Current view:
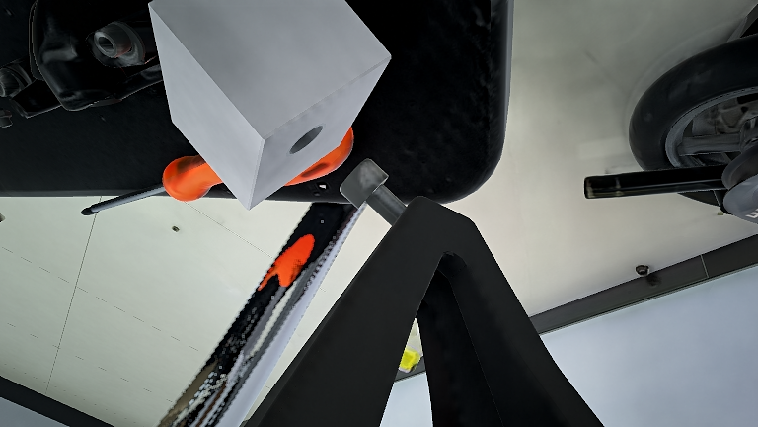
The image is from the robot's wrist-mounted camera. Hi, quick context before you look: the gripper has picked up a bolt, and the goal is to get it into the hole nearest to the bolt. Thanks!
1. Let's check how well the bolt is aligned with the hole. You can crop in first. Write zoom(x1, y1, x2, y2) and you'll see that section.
zoom(220, 70, 410, 260)
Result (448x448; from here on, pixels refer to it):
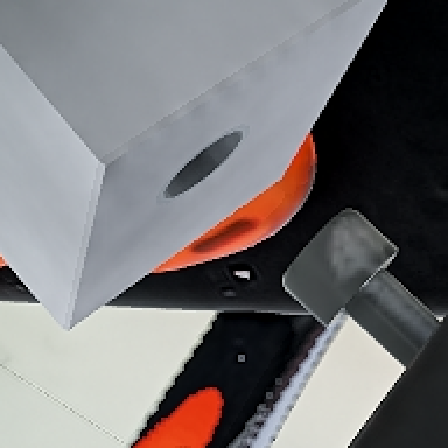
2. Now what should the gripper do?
Tilt the bolt's rear end 7 degrees left, pivoting on its leading end. Shift the bolt 3 mm left and 11 mm to the far side. Then guide it straight in.
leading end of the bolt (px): (314, 244)
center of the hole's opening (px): (203, 165)
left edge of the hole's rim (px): (164, 198)
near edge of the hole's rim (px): (195, 156)
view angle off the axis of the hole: 77 degrees
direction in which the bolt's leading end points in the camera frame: [-0.73, -0.68, 0.01]
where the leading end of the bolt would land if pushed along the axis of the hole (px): (212, 123)
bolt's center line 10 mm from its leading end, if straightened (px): (385, 327)
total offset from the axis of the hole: 11 mm
